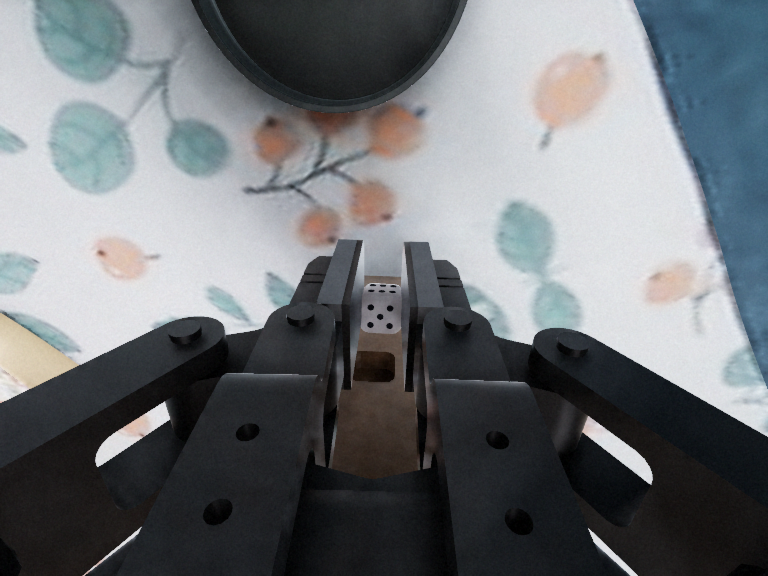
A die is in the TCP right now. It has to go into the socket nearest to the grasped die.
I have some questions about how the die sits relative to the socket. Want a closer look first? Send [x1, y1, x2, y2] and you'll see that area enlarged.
[290, 260, 460, 430]
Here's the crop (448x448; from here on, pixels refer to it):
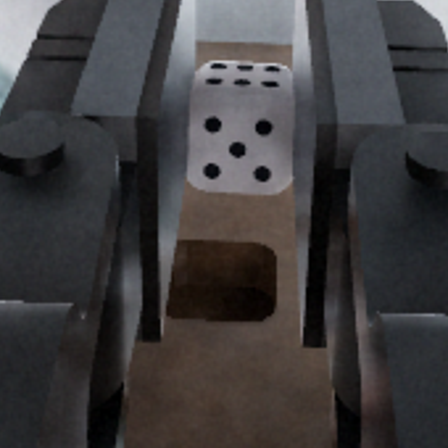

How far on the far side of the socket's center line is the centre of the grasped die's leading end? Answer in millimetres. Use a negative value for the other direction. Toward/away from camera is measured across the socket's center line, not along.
0

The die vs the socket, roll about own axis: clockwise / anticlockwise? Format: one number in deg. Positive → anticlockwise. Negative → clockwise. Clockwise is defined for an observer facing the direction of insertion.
-3
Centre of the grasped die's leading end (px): (240, 176)
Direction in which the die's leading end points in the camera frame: [-0.03, 0.93, 0.36]
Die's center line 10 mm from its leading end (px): (243, 93)
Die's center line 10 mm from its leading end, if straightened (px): (243, 100)

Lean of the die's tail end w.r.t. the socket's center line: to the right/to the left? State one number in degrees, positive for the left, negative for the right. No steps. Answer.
0

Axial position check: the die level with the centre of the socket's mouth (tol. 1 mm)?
No

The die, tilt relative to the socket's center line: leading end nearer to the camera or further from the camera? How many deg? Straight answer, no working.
Nearer, 9°

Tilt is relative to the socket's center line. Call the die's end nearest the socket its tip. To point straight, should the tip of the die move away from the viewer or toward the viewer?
away
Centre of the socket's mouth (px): (216, 278)
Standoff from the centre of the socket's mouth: 15 mm

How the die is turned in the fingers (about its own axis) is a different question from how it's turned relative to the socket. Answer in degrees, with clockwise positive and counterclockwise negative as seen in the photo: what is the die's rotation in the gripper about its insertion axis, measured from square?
+4°
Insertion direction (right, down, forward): [-0.03, 0.87, 0.50]
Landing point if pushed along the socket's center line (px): (237, 278)

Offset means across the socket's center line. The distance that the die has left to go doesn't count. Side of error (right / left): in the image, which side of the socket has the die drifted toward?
Right

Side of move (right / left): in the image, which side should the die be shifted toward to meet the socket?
Left
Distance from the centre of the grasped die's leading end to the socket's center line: 3 mm
